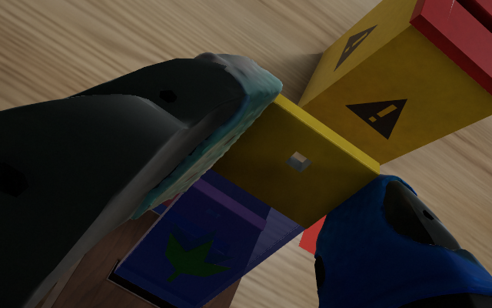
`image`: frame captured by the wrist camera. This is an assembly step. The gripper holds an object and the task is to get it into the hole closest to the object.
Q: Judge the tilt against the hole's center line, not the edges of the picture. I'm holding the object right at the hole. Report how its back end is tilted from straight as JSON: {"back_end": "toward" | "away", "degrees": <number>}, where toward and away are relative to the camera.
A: {"back_end": "away", "degrees": 12}
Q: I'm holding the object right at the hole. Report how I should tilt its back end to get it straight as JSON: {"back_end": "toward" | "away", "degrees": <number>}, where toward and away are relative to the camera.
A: {"back_end": "toward", "degrees": 12}
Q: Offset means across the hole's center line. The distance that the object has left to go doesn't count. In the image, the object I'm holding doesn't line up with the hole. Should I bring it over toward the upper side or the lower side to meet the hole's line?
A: lower
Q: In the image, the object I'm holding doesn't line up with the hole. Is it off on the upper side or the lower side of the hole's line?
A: upper
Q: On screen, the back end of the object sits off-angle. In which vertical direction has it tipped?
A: Up
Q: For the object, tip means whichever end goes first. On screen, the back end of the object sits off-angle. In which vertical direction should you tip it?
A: Down
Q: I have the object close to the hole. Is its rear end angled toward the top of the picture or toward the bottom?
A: Top
